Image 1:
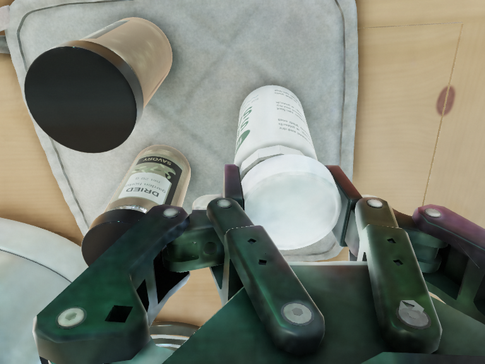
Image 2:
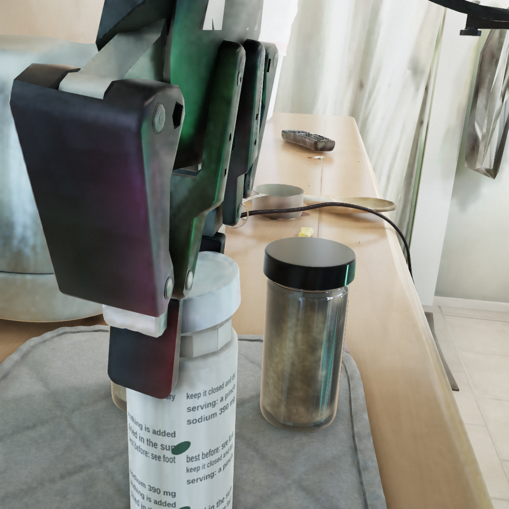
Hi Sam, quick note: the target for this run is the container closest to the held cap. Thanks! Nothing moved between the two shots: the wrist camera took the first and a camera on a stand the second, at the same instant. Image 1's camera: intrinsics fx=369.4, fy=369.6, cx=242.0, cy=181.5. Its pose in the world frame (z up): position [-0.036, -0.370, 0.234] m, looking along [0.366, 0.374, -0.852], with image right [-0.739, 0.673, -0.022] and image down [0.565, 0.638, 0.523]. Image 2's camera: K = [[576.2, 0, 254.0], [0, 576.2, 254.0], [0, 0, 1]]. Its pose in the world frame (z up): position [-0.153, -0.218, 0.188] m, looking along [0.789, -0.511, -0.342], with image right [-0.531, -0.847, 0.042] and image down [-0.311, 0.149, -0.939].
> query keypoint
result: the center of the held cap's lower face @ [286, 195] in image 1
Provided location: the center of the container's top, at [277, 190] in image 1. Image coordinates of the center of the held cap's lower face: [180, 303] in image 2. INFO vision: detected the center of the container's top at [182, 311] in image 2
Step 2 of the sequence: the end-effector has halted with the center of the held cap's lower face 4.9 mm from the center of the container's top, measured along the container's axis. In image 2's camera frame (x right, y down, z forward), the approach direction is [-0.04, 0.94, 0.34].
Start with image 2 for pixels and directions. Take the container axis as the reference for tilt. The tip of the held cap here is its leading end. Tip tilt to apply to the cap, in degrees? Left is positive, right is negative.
+5.2°

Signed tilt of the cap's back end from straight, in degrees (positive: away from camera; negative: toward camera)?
-2.5°

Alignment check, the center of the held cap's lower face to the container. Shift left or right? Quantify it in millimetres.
0.5 mm right

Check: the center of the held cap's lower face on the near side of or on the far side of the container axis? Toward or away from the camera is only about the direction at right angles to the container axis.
Near side

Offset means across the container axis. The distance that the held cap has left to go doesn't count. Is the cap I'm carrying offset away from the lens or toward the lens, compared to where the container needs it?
It's offset toward the lens.
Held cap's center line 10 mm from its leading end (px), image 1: [289, 210]
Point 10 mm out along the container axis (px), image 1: [278, 203]
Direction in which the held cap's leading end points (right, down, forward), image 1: [-0.05, -0.58, 0.81]
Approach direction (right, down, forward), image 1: [0.02, -0.52, 0.85]
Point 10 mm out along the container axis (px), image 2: [181, 285]
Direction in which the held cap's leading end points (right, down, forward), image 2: [0.04, 0.92, 0.39]
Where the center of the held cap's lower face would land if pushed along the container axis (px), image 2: [180, 316]
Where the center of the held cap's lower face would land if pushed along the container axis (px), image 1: [285, 189]

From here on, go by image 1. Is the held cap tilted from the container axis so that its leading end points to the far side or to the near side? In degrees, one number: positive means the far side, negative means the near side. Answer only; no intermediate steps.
-4.9

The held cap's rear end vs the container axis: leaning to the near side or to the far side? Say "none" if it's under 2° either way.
Far side
